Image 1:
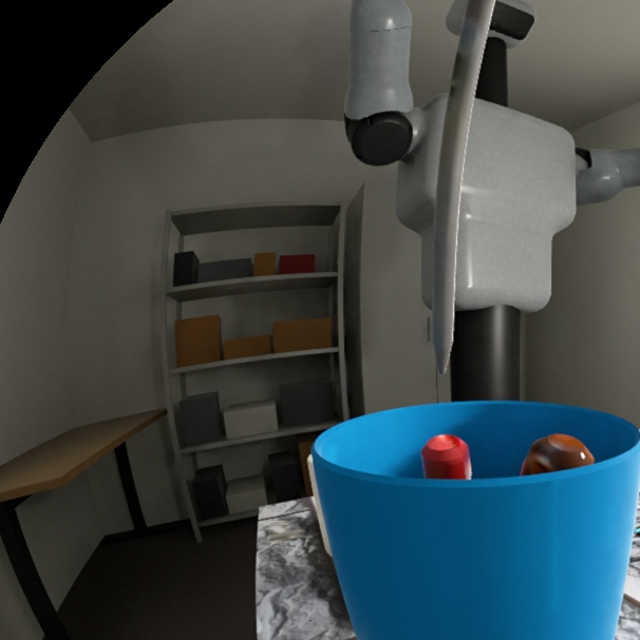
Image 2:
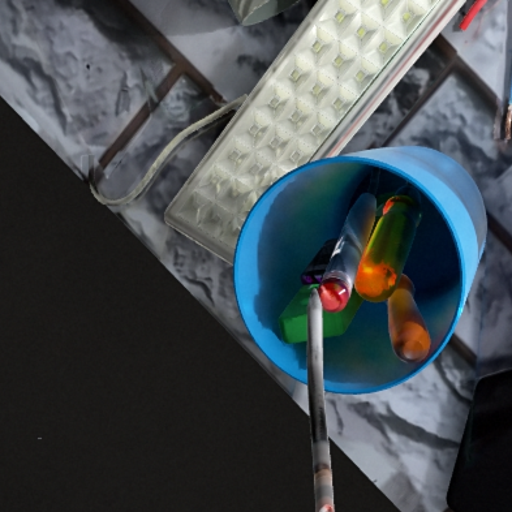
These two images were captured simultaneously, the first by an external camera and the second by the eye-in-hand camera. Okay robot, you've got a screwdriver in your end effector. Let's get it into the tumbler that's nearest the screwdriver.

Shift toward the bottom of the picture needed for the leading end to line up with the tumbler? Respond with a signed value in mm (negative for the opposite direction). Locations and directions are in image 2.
-1.8
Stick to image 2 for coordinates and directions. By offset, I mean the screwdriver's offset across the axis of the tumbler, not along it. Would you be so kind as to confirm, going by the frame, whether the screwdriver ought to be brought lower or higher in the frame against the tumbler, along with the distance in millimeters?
Higher, 1.8 mm
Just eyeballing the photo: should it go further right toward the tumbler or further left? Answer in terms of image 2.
It should go further right.
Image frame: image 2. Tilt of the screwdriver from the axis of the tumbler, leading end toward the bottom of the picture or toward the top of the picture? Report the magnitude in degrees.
up, 21°
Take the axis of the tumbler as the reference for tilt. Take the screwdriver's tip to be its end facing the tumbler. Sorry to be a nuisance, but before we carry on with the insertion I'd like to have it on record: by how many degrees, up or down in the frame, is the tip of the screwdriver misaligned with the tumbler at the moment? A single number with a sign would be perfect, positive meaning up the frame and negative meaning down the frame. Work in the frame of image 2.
+21°
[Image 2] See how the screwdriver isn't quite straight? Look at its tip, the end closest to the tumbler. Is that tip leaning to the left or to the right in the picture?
Left
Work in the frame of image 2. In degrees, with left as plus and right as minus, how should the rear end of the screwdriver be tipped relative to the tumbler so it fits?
+16°
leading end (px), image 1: (441, 372)
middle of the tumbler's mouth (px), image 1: (477, 426)
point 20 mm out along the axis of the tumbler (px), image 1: (475, 347)
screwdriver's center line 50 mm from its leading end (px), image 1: (471, 166)
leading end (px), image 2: (314, 290)
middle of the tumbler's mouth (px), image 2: (346, 280)
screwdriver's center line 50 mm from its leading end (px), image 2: (325, 373)
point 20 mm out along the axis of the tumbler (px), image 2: (334, 289)
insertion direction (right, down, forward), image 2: [0.21, -0.34, 0.92]
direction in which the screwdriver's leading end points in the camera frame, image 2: [-0.08, -0.65, 0.75]
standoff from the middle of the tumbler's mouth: 14.0 mm
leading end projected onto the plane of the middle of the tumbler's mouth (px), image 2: (322, 284)
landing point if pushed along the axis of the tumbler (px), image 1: (443, 426)
